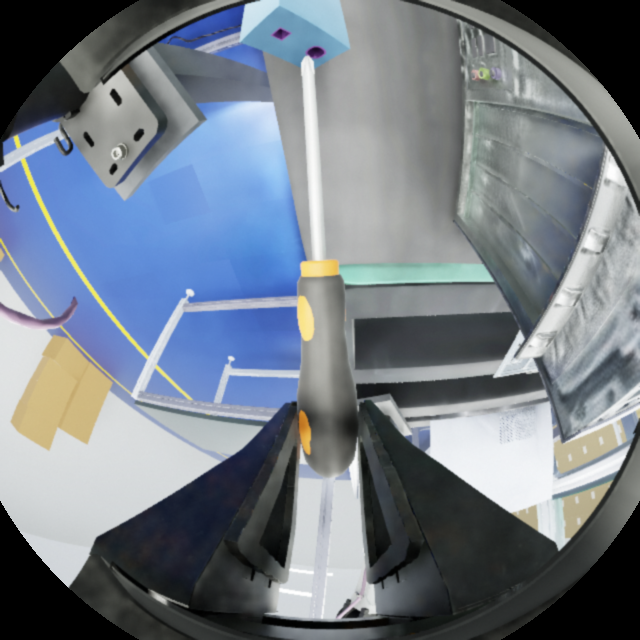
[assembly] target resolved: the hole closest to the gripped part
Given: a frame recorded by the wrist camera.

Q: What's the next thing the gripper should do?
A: Move the gripped part 0.3 cm right. Then slide it straight in.

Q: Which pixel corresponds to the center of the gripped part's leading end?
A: (307, 56)

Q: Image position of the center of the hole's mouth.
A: (315, 52)

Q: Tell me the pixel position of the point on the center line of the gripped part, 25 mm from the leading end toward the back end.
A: (310, 104)

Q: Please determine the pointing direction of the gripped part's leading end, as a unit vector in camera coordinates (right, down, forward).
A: [-0.06, -0.97, -0.25]

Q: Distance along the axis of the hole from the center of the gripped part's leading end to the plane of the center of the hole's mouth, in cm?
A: 0.2 cm

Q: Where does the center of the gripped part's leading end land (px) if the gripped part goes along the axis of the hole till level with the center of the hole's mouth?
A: (306, 53)
